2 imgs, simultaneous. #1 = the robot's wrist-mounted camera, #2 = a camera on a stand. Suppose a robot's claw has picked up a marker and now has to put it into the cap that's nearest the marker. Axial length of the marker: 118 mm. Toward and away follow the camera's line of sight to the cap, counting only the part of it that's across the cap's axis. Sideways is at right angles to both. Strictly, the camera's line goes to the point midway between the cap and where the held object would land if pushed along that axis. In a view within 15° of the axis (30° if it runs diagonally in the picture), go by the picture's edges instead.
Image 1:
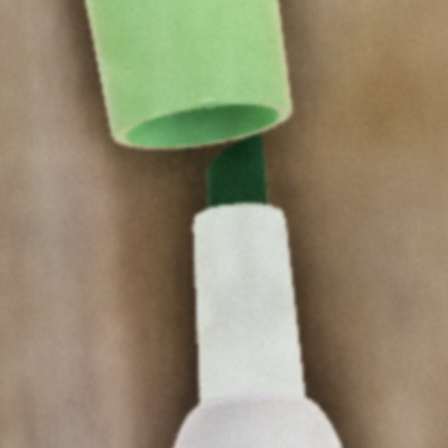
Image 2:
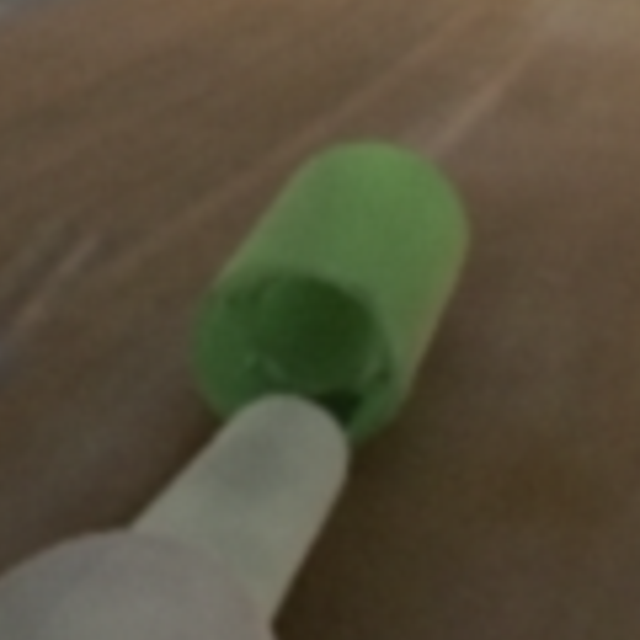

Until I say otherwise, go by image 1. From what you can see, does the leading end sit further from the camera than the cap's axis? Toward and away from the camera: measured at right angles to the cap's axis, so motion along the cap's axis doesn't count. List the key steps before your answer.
Image 1: leading end at [243, 134], cap at [202, 126]
Image 2: leading end at [340, 396], cap at [297, 361]
Let g be the gap along the axis, d the offset away from image 1's camera, and s the offset to the right in image 1
s ≈ 3.3 mm
In image 1 it looks 1.2 mm out along the axis: 0.98 g + 0.22 d = 1.2
In image 2 it looks 0.7 mm out along the axis: 0.55 g + 0.76 d - 0.35 s = 0.7
Solving: g = 0.8 mm, d = 1.9 mm
So: yes

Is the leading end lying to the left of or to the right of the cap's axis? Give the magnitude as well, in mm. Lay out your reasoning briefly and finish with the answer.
Leading end at [243, 134], cap at [202, 126]
Gap along the axis ≈ 0.9 mm
Pushed straight in, it lands at [241, 125]
Its miss has a component of 38.3 px to the right
Scale that way ≈ 11.54 px/mm
Offset = 38.3 / 11.54 = 3.3 mm
So: 3.3 mm right

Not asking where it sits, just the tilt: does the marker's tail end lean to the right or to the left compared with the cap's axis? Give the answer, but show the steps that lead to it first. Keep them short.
Leading end at [243, 134]
20 mm back along its center line: [260, 365]
If it were straight, that would be at [280, 363]
The difference has a component of 20.2 px to the left
At about 11.35 px/mm, that's 20.2 / 11.35 = 1.8 mm
Its tail end leans asin(1.8 / 20) = 5° that way, so its leading end points to the right
So: left

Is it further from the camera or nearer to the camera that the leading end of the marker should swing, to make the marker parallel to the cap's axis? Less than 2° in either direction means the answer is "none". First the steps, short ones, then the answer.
If it were straight, the marker would be seen about 78° from end-on
It's seen about 77° from end-on
Its tail end leans 78 - 77 = 1° nearer to the camera, so its leading end points further from the camera
So: none
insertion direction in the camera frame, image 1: [-0.16, -0.98, -0.08]
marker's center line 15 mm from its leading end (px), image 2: [252, 523]
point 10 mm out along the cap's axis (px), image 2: [251, 440]
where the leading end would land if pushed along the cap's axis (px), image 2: [343, 390]

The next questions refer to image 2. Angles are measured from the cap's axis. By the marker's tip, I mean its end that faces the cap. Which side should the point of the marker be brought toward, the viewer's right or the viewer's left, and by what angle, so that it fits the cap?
The viewer's left, 5°

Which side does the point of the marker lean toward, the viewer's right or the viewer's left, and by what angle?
The viewer's right, 5°
